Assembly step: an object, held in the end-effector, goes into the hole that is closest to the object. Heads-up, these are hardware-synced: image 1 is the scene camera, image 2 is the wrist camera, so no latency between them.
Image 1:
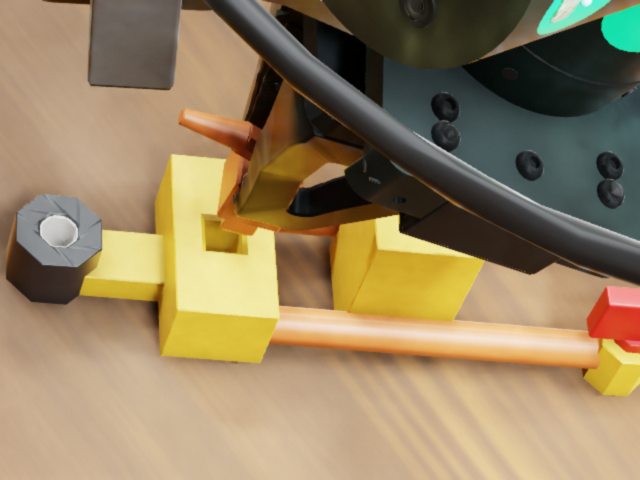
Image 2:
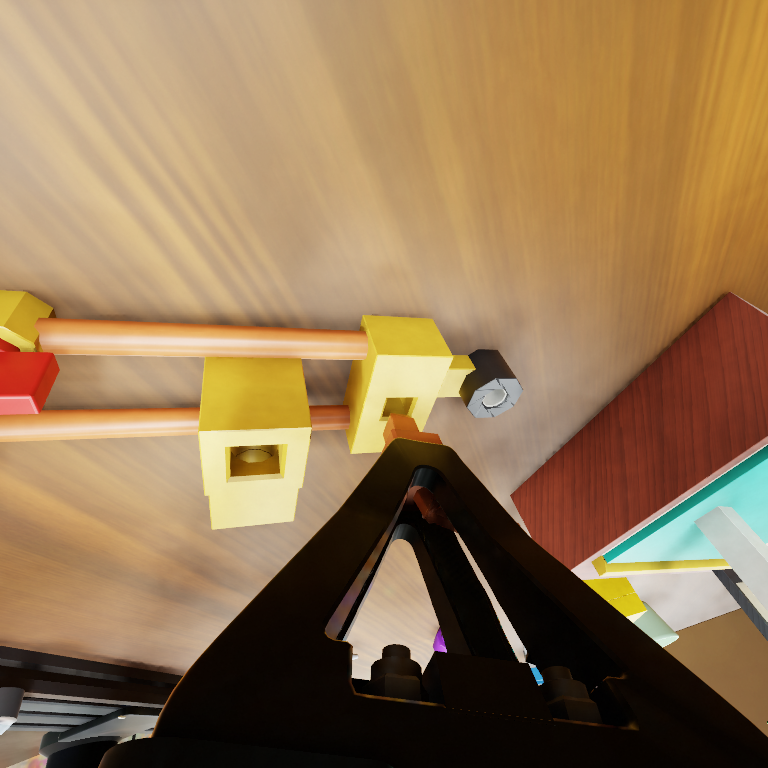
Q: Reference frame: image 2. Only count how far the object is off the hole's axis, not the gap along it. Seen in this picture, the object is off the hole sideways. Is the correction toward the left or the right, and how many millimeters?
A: Toward the right, 1.9 mm
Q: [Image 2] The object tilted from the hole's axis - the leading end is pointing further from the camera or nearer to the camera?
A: Further
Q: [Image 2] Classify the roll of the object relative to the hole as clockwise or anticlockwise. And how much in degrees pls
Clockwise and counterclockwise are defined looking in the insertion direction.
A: 8° clockwise
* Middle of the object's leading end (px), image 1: (235, 222)
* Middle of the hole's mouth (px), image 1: (224, 234)
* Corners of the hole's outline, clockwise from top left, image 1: (203, 215), (243, 219), (245, 253), (205, 249)
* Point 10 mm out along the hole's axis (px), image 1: (233, 209)
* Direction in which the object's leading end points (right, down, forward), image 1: [-0.31, 0.43, 0.85]
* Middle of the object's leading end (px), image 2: (396, 420)
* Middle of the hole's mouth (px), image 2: (398, 409)
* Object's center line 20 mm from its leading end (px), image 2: (413, 466)
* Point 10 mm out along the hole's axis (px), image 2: (406, 433)
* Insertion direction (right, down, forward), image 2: [-0.24, -0.68, 0.69]
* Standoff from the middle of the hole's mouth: 4.1 mm
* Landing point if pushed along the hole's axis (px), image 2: (392, 411)
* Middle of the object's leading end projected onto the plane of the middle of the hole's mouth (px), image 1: (231, 232)
